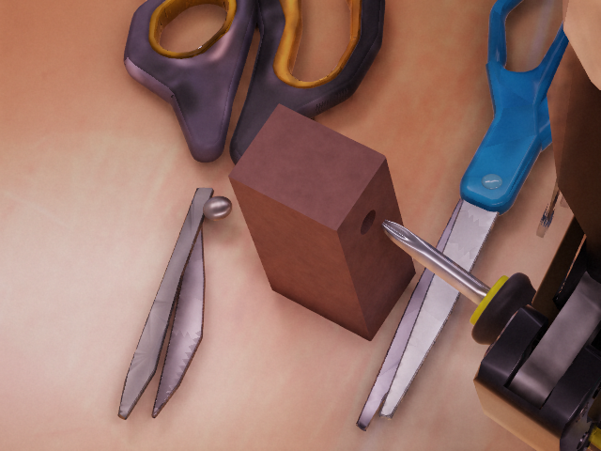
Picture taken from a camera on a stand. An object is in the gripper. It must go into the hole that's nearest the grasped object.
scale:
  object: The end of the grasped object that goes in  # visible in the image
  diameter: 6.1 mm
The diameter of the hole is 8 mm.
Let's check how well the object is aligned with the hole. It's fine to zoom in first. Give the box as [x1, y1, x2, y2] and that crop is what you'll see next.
[310, 190, 460, 340]
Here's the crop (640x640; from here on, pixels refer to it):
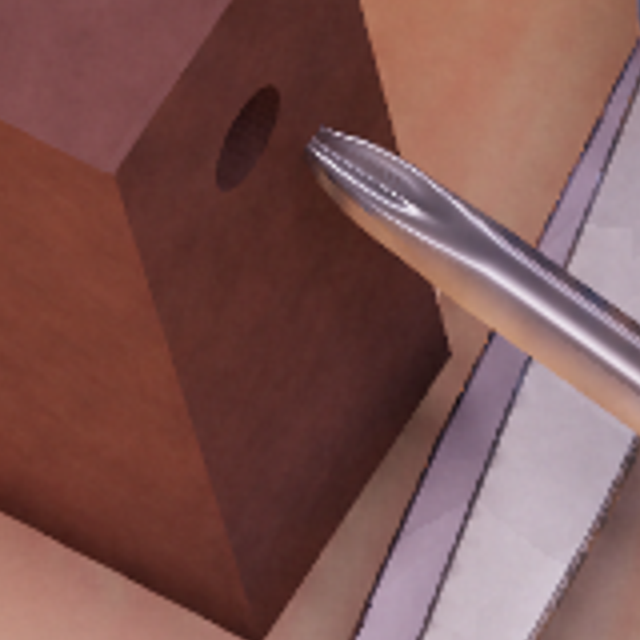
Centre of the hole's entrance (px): (247, 138)
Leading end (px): (311, 141)
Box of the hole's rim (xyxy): [215, 85, 279, 191]
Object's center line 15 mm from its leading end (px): (490, 272)
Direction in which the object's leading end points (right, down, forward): [-0.80, -0.59, 0.14]
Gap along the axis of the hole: 2.7 mm
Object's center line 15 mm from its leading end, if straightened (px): (500, 236)
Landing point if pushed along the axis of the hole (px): (278, 124)
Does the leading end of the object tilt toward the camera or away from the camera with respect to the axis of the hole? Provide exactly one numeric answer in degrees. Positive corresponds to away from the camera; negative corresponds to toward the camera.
-13
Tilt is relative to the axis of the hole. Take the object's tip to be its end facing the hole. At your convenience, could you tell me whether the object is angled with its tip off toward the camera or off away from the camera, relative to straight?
Toward
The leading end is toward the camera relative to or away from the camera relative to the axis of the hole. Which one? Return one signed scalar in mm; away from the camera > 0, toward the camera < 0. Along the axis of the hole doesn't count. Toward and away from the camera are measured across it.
4.3
